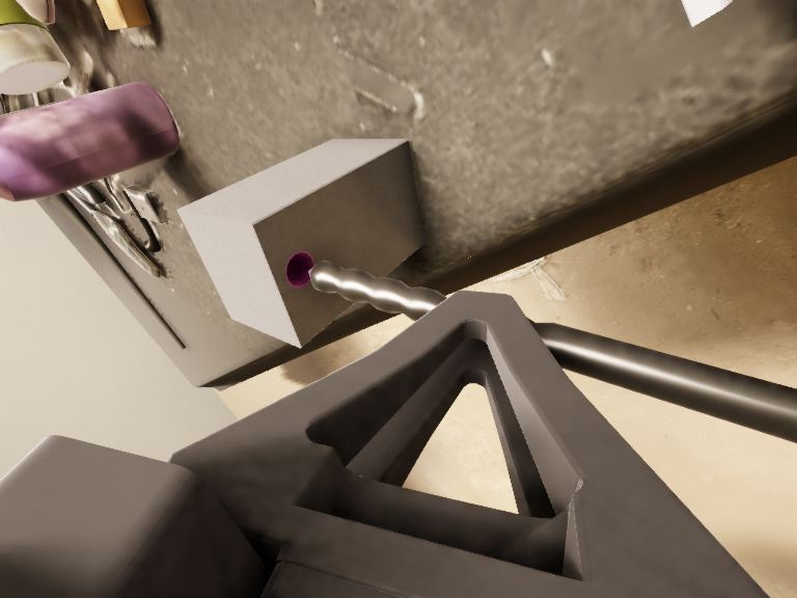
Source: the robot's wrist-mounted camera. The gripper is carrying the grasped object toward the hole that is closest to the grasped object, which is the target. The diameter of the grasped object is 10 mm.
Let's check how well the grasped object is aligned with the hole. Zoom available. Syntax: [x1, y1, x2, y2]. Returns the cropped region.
[240, 180, 420, 360]
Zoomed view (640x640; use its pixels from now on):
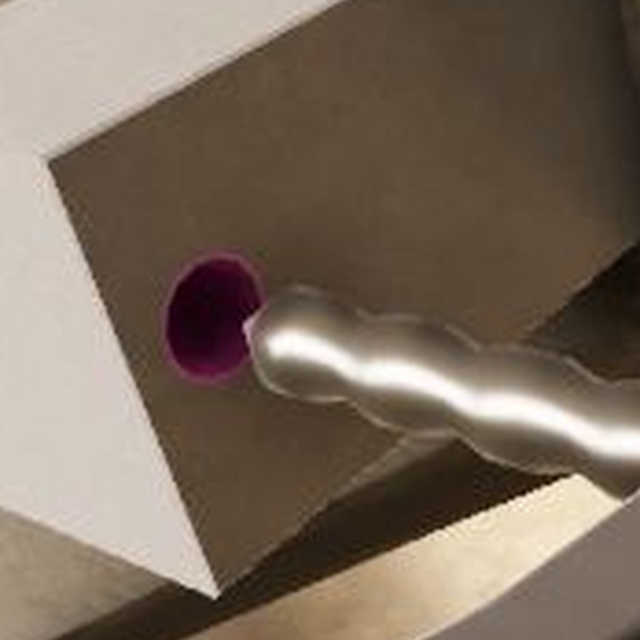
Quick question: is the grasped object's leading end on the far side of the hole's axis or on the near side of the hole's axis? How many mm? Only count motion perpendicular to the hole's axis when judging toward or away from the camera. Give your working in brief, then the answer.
Leading end at [242, 324], hole at [215, 318]
Gap along the axis ≈ 7.1 mm
Pushed straight in, it lands at [192, 311]
Its miss has a component of 23.9 px to the near side
Scale that way ≈ 7.99 px/mm
Offset = 23.9 / 7.99 = 3.0 mm
Final answer: 3.0 mm to the near side
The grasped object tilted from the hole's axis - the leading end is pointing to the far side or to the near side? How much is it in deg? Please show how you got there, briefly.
If it were straight, the grasped object would be seen about 43° from end-on
It's seen about 49° from end-on
Its back end leans 49 - 43 = 6° to the far side, so its leading end points to the near side
Final answer: 6° to the near side
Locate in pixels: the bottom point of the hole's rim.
[199, 377]
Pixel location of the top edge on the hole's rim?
[231, 259]
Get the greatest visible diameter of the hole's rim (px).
120
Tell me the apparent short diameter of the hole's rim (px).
92
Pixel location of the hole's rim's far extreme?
[259, 330]
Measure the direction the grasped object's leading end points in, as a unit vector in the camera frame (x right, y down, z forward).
[-0.84, -0.25, 0.48]
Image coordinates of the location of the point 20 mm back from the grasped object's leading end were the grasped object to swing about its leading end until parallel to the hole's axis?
[400, 366]
